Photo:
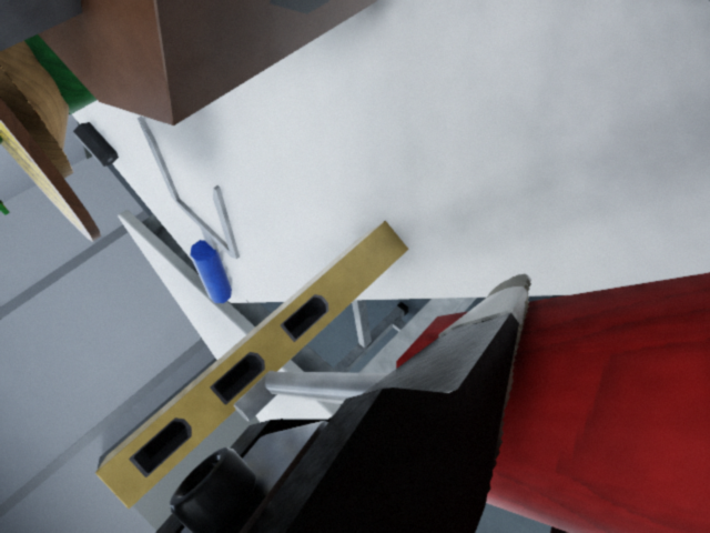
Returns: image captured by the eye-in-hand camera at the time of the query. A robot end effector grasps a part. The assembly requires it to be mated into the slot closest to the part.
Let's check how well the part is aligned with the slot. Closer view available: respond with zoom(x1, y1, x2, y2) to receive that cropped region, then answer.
zoom(170, 280, 340, 450)
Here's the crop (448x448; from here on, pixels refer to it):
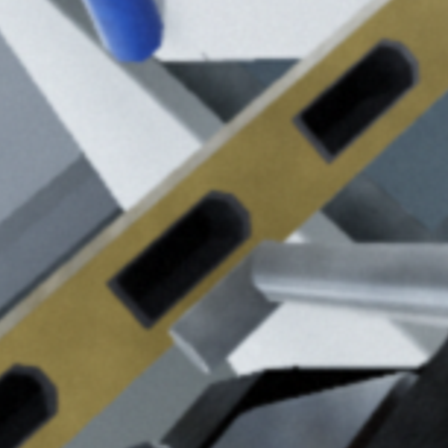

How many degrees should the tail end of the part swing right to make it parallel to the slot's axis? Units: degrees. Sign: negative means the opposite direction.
-5

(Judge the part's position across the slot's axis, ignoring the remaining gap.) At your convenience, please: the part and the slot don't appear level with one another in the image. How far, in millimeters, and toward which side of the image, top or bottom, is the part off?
Toward the bottom, 5.2 mm
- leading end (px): (234,299)
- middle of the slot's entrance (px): (185,254)
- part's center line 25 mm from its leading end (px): (294,309)
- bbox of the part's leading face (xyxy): [168, 243, 291, 364]
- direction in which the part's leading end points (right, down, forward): [-0.43, 0.18, 0.88]
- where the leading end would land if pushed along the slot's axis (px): (210,292)
